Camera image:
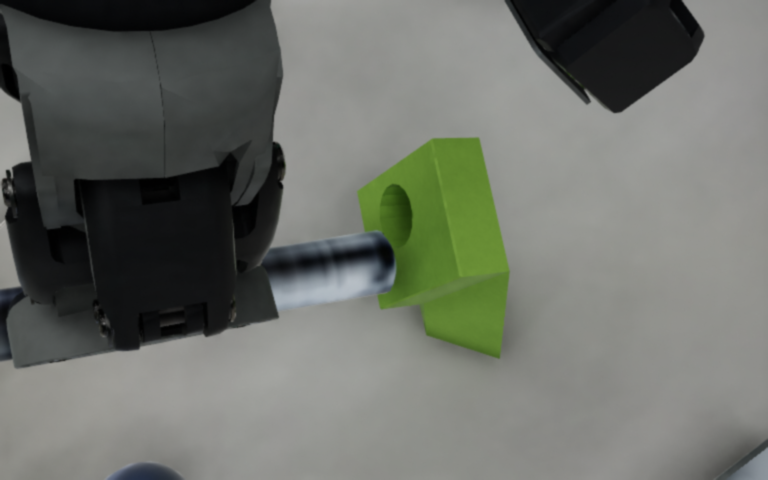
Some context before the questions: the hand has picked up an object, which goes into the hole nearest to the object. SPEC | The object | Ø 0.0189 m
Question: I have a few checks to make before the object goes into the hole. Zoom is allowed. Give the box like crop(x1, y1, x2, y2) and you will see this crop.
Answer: crop(200, 130, 470, 400)
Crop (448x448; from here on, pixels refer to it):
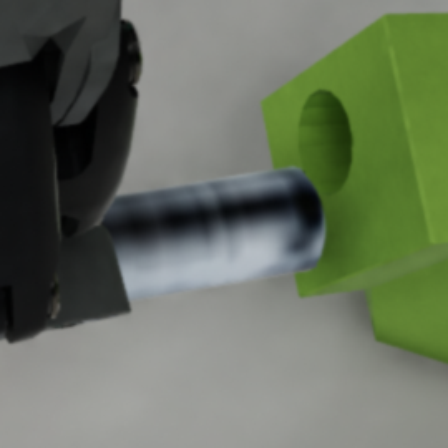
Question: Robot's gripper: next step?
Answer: Tilt the object's back end 4° up in the image and 8° closer to the camera, pivoting on its leading end. Move the object 13.4 mm up in the image and 2.3 mm farther from the camera. Then slide it straight in.
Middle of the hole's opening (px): (324, 142)
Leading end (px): (311, 216)
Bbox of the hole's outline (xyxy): [298, 89, 352, 194]
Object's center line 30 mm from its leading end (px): (153, 243)
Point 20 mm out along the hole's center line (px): (228, 149)
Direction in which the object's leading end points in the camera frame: [0.92, -0.14, 0.37]
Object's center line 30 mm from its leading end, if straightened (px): (160, 232)
